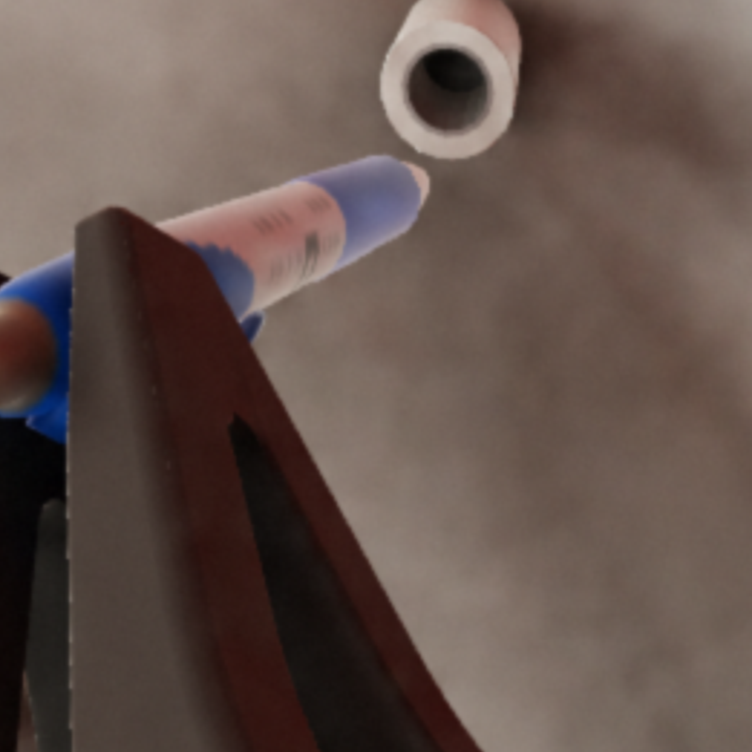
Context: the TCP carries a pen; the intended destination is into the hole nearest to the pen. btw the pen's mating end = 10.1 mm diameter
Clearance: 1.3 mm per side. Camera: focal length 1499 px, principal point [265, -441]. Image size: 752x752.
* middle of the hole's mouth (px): [447, 89]
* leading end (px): [415, 182]
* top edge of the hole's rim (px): [446, 47]
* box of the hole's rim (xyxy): [408, 48, 487, 130]
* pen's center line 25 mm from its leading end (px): [376, 199]
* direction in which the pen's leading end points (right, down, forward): [0.29, 0.29, 0.91]
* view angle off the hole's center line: 13°
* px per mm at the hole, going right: 6.2
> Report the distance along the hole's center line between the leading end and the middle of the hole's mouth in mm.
Hard to tell when looking along the axis: about 18 to 44 mm. A side view would help.
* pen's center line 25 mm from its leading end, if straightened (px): [397, 237]
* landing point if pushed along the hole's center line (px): [428, 138]
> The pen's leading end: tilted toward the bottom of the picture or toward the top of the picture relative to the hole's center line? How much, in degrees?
down, 10°
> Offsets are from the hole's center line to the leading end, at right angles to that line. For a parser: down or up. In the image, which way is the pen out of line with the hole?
down
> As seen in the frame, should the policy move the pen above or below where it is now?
Above
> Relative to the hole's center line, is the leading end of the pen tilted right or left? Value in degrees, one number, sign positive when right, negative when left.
6
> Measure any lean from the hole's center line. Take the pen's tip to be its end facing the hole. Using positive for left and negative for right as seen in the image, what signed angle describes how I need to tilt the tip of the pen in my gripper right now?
6°
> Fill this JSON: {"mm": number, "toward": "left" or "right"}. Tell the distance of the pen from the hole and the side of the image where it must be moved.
{"mm": 3.1, "toward": "right"}
